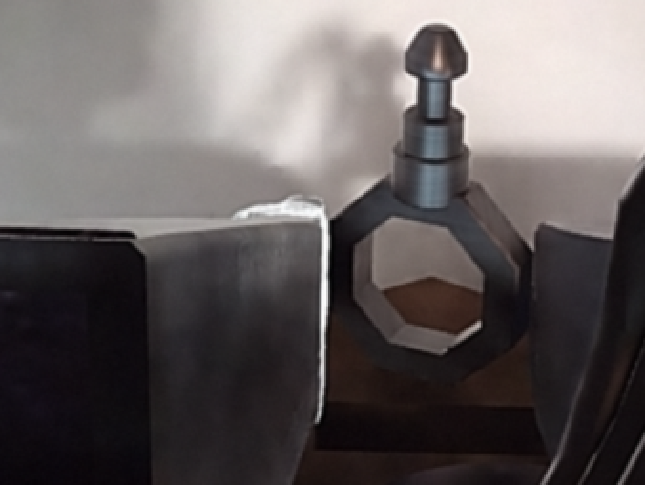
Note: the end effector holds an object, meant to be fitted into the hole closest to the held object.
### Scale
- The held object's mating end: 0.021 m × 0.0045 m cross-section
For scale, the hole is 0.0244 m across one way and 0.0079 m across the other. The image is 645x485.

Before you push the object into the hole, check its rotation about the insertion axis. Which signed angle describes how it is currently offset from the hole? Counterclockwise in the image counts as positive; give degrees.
-24°

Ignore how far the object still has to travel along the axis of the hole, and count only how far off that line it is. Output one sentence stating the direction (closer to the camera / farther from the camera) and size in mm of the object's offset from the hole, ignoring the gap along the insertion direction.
The object is 7 mm farther from the camera.

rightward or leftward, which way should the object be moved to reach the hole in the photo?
rightward

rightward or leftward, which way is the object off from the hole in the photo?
leftward

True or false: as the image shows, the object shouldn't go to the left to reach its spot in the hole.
True

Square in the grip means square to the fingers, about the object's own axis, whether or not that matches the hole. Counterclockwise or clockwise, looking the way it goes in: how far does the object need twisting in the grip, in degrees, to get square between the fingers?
counterclockwise, 25 degrees

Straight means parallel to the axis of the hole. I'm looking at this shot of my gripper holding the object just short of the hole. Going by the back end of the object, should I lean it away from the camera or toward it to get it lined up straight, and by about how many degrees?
Toward the camera, 6°

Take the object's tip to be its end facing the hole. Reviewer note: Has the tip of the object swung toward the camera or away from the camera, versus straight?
The tip has swung 6° toward the camera.
